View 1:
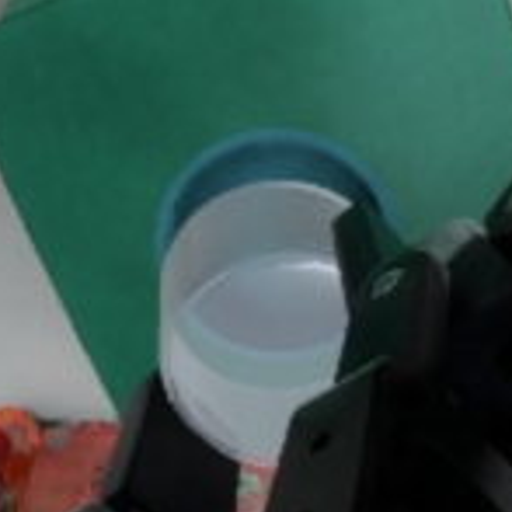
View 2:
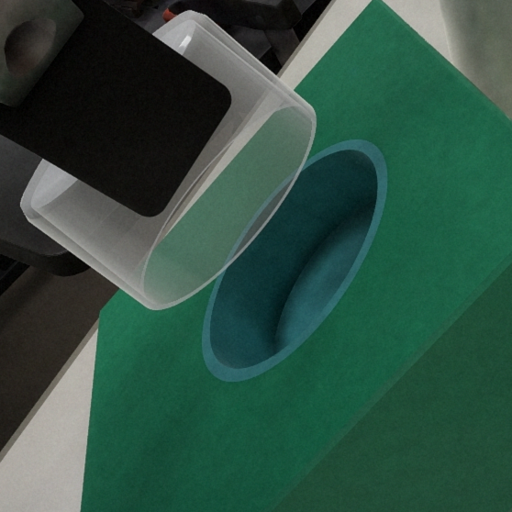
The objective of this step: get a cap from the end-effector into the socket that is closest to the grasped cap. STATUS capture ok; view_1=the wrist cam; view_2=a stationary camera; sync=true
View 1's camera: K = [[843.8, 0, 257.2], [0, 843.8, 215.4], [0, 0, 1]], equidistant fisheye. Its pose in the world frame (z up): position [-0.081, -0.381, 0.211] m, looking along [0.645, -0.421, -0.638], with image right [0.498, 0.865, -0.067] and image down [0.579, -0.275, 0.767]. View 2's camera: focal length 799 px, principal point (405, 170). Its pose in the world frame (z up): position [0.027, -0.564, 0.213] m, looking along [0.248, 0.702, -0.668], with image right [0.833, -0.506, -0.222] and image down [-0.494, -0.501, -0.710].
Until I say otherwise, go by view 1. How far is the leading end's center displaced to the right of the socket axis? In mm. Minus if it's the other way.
0.3

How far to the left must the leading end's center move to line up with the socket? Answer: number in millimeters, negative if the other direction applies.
0.3

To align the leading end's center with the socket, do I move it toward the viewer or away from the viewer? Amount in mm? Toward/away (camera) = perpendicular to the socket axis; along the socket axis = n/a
2.0 mm toward

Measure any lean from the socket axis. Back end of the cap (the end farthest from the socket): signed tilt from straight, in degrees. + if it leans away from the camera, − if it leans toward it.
3°

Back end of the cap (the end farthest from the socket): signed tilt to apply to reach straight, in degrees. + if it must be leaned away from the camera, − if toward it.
-3°
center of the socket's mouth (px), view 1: (277, 251)
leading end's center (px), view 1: (278, 293)
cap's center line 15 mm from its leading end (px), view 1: (284, 333)
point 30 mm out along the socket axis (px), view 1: (277, 315)
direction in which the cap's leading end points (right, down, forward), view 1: [-0.04, -0.38, 0.93]
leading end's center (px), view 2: (226, 200)
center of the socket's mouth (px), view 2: (289, 252)
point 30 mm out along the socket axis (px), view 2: (157, 167)
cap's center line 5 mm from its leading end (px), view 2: (205, 184)
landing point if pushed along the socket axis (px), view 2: (296, 246)
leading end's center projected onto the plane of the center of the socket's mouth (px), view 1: (278, 260)

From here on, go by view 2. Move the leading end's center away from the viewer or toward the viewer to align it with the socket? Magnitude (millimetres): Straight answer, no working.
1.0 mm away

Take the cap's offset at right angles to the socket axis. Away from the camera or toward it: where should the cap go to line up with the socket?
Away from it
